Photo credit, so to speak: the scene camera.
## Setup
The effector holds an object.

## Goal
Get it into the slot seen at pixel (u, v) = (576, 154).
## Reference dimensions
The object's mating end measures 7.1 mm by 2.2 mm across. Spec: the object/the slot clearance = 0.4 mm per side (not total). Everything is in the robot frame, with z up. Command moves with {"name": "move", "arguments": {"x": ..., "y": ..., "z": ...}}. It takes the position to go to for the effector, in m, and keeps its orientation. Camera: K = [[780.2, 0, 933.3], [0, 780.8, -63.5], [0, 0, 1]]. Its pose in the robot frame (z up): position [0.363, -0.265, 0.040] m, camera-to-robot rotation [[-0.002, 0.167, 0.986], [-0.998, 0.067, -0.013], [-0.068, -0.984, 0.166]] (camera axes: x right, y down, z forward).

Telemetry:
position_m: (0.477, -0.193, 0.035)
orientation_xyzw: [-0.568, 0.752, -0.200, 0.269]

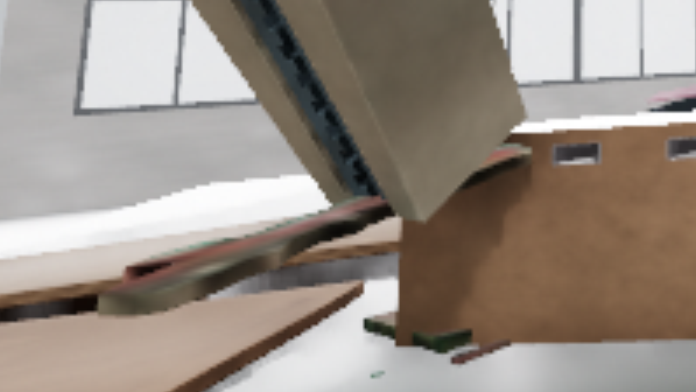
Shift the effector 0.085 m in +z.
{"name": "move", "arguments": {"x": 0.477, "y": -0.193, "z": 0.120}}
